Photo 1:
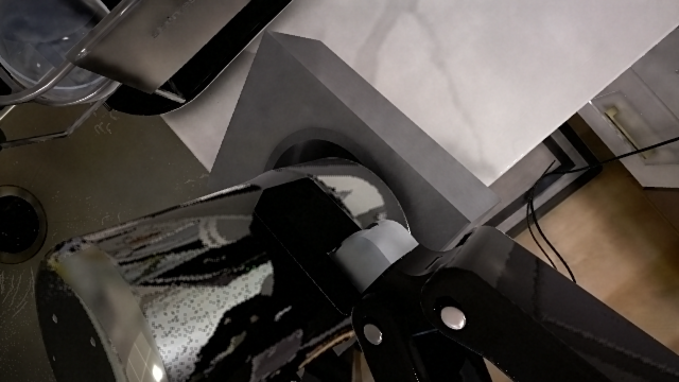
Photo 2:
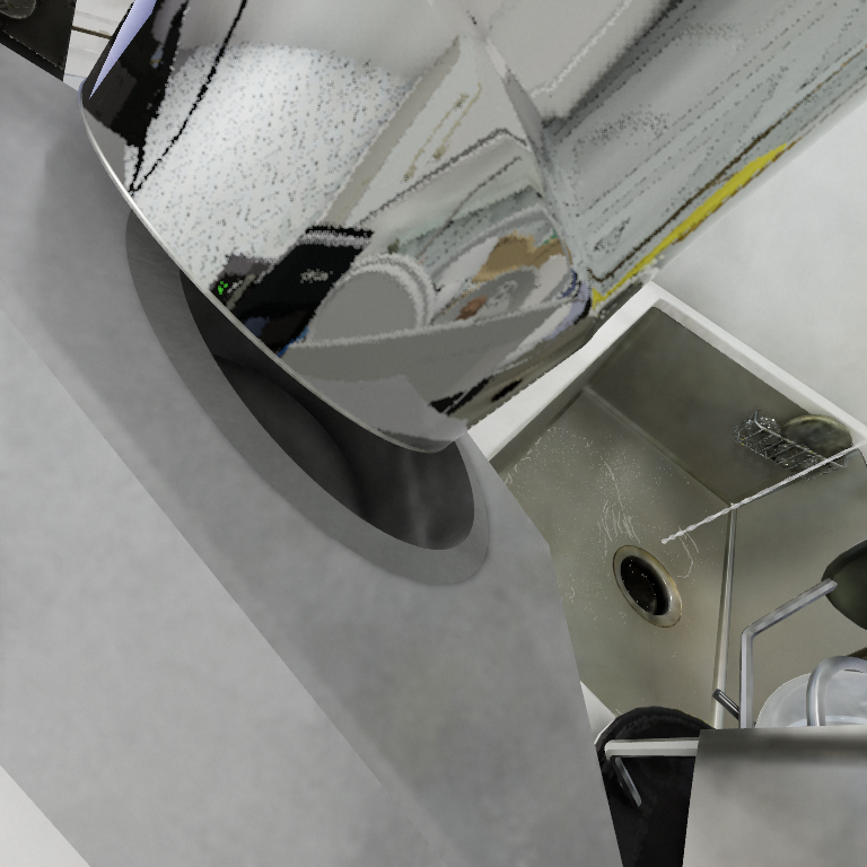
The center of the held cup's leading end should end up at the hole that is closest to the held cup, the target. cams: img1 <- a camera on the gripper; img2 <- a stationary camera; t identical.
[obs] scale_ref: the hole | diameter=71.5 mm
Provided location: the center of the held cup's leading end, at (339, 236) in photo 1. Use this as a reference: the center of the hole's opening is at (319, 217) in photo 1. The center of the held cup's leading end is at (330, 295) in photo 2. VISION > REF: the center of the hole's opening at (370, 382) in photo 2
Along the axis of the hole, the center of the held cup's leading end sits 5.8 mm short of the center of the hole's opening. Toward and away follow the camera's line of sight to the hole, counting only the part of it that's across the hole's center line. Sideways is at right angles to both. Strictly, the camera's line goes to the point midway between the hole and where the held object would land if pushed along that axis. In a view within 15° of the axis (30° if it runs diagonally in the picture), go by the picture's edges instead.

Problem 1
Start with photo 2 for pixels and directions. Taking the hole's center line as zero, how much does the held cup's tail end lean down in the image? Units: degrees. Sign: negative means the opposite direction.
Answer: -1
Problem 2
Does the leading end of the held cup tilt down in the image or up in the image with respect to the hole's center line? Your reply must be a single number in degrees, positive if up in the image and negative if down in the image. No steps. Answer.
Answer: -1
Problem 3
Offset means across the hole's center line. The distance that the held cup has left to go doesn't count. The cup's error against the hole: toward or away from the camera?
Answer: Toward
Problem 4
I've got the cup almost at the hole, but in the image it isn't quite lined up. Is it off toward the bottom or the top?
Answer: top
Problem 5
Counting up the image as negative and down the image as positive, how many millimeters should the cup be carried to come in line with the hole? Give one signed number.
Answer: +16.5 mm
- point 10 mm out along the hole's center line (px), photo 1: (304, 222)
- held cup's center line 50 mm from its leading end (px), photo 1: (247, 283)
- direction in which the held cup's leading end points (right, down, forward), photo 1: [0.59, -0.20, 0.78]
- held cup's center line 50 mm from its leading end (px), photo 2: (580, 49)
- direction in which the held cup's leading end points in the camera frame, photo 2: [-0.77, 0.57, 0.28]
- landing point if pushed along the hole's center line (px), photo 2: (307, 316)
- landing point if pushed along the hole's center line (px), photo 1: (347, 233)
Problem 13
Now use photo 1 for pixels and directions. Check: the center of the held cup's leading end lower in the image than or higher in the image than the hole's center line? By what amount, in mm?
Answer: lower, 11.2 mm
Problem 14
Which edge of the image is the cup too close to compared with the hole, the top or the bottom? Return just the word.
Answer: bottom
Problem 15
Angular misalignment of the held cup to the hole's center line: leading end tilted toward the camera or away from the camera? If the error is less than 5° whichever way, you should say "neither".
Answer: neither
